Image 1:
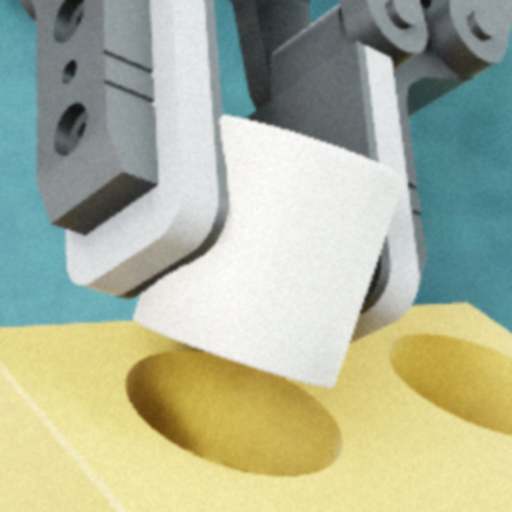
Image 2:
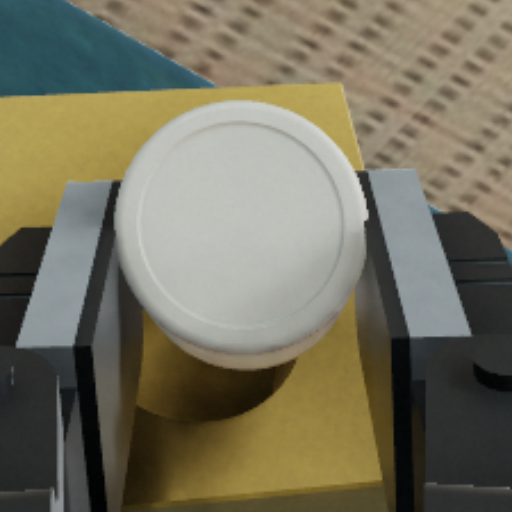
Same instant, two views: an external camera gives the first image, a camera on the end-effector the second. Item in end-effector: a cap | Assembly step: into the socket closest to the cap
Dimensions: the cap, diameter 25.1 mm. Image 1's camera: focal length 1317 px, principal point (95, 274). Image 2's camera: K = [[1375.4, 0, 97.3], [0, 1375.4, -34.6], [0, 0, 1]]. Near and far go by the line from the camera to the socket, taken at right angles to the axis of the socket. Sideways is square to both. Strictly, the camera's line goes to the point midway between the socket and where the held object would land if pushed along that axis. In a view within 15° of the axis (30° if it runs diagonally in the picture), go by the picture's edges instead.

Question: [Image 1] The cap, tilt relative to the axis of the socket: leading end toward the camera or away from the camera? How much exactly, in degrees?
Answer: Toward, 22 deg
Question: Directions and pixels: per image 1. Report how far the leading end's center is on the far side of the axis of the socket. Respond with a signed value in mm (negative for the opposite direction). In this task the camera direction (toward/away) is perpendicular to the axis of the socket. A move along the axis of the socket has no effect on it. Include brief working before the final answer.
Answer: Image 1: leading end at (232, 353), socket at (234, 409)
Image 2: leading end at (243, 257), socket at (189, 305)
Let g be the gap along the axis, d the offset away from image 1's camera, and s the offset to the right in image 1
s ≈ -2.4 mm
In image 1 it looks 6.3 mm out along the axis: 0.88 g + 0.47 d = 6.3
In image 2 it looks 7.5 mm out along the axis: 0.43 g - 0.88 d + 0.2 s = 7.5
Solving: g = 9.5 mm, d = -4.4 mm
So: -4.4
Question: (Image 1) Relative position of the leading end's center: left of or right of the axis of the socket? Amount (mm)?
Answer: Left, 2.4 mm
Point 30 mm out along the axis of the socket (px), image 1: (308, 192)
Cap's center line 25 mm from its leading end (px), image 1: (299, 154)
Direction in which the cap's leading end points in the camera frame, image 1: [-0.32, 0.95, 0.04]
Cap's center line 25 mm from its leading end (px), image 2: (240, 224)
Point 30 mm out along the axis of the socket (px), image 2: (241, 189)
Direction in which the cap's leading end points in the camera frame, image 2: [0.11, 0.33, 0.94]
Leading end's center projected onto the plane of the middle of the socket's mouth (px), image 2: (226, 290)
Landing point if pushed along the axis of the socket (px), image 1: (210, 419)
